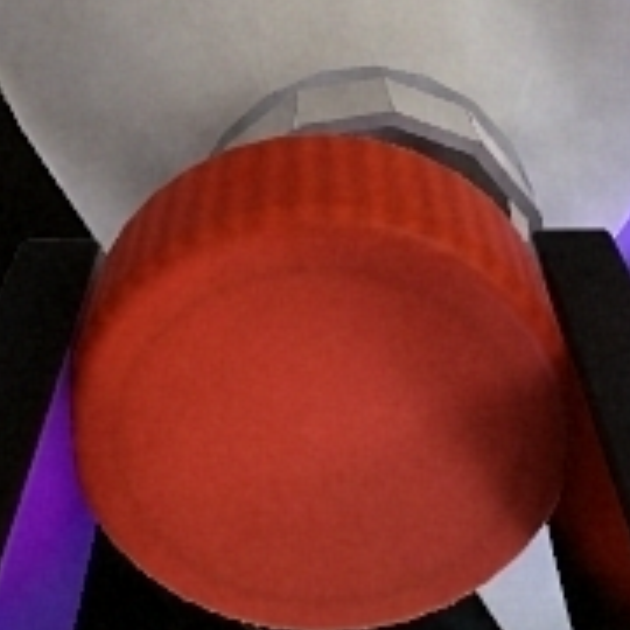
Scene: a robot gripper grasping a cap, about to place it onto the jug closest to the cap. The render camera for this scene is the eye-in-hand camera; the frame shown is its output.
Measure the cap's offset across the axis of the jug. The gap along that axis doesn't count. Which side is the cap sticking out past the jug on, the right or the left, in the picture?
left
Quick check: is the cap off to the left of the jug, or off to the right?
It's off to the left.
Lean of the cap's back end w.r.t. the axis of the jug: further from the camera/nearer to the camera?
further
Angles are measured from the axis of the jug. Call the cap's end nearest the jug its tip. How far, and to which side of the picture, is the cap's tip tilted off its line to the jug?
2° to the right
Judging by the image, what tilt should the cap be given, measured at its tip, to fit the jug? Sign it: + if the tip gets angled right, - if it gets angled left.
-2°
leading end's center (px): (319,327)
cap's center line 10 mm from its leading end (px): (320,414)
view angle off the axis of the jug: 30°
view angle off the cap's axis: 39°
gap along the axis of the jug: 5.8 mm
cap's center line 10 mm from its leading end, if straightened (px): (323,399)
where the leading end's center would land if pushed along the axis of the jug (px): (317,292)
